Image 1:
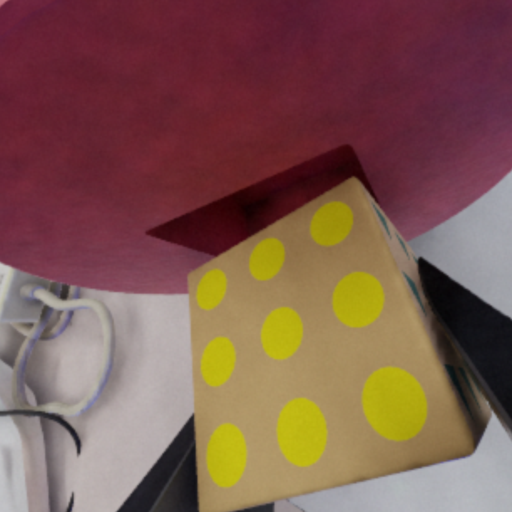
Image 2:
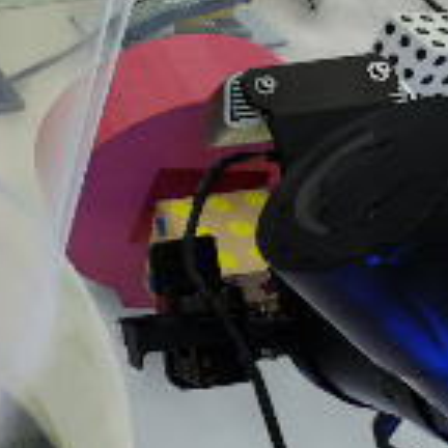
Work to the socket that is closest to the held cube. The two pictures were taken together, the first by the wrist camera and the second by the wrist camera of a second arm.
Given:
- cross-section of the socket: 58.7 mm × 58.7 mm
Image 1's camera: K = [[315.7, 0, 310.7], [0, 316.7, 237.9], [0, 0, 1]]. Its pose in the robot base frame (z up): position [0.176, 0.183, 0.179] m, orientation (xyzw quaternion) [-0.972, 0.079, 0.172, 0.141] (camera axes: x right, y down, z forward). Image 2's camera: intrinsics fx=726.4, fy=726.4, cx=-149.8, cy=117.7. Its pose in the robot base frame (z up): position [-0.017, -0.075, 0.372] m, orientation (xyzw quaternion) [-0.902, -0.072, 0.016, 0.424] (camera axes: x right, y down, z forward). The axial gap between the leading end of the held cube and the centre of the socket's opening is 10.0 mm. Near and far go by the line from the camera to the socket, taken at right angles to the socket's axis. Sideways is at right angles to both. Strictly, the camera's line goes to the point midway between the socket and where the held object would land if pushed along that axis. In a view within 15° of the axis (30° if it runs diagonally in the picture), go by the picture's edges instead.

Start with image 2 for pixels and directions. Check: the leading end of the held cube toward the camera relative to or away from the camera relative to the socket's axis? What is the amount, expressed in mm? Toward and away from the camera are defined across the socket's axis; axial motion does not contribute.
Away, 10 mm
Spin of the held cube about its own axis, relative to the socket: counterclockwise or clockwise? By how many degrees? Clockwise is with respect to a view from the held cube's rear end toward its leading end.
Counterclockwise, 7 degrees
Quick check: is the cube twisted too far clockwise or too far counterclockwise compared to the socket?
counterclockwise
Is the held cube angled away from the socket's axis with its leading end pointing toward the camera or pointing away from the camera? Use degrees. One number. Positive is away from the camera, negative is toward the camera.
6
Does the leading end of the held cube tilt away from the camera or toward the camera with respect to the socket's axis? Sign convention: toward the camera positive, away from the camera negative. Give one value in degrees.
-6
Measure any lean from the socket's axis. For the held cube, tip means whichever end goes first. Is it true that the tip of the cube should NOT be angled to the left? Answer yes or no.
yes
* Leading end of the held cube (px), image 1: (313, 259)
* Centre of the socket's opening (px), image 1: (287, 226)
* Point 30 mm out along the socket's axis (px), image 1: (308, 320)
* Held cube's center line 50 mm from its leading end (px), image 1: (361, 425)
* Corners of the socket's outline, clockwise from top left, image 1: (141, 233), (350, 141), (387, 222), (255, 268)
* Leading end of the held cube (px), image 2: (201, 237)
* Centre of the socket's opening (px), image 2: (196, 209)
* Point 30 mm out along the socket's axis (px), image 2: (217, 253)
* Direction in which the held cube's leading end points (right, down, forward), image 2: [-0.09, -0.49, 0.87]
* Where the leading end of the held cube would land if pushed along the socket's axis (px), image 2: (194, 223)
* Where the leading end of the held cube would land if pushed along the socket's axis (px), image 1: (306, 232)
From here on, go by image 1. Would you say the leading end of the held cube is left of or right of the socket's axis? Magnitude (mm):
Right, 6 mm
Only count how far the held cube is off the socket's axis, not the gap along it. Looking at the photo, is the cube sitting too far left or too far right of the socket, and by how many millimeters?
Too far right, 6 mm
